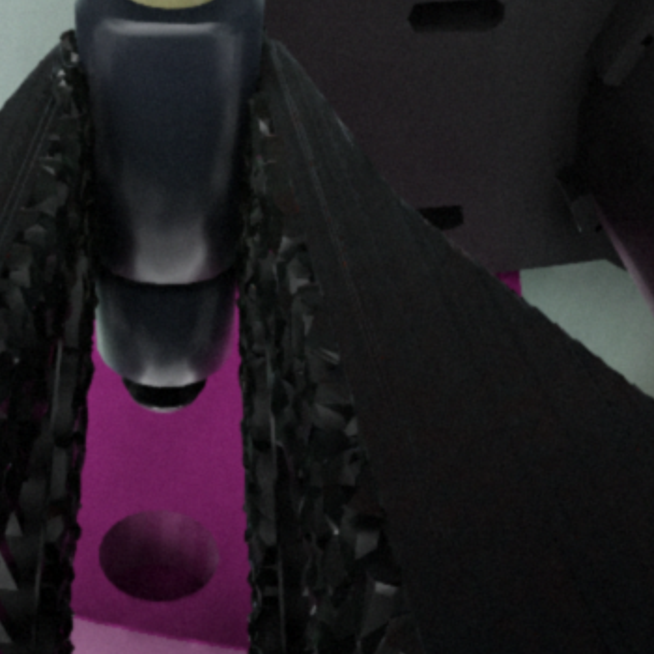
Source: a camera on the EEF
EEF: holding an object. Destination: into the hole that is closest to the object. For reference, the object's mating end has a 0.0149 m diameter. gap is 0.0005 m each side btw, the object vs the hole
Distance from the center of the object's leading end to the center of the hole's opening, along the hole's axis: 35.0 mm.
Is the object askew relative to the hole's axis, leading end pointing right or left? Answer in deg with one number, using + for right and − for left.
0.8

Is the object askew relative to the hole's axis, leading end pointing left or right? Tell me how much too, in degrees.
0.8 deg right

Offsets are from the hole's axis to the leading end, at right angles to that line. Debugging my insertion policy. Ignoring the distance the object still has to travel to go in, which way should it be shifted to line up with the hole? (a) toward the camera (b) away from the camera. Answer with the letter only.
a

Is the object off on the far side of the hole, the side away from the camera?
Yes

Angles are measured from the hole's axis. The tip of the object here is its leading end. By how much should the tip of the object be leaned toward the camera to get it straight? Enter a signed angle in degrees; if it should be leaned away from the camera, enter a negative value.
-1.7°

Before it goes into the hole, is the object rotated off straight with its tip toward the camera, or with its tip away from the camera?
It's rotated with its tip toward the camera.

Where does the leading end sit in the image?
(164, 388)

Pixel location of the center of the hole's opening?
(158, 554)

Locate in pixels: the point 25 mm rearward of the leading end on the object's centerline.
(166, 229)

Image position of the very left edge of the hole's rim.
(98, 551)

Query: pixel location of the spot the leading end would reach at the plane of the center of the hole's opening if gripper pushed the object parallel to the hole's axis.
(158, 537)
